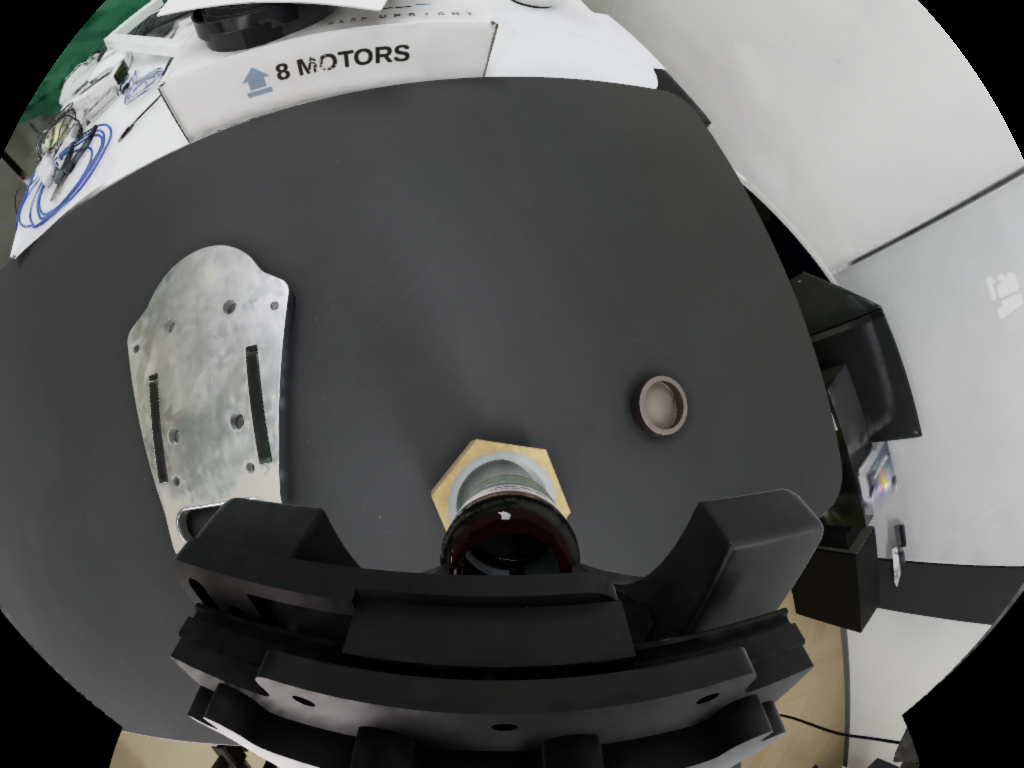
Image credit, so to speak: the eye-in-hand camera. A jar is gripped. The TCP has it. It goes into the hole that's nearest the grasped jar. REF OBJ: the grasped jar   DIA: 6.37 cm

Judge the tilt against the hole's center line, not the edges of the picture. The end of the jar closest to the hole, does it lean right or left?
It leans right.
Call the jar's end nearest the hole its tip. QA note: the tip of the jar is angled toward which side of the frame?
Right
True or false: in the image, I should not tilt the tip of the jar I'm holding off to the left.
False
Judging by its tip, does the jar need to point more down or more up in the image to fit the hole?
down
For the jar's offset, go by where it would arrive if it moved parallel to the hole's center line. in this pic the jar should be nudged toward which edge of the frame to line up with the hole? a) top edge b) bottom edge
a
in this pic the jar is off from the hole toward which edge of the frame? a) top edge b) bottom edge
b
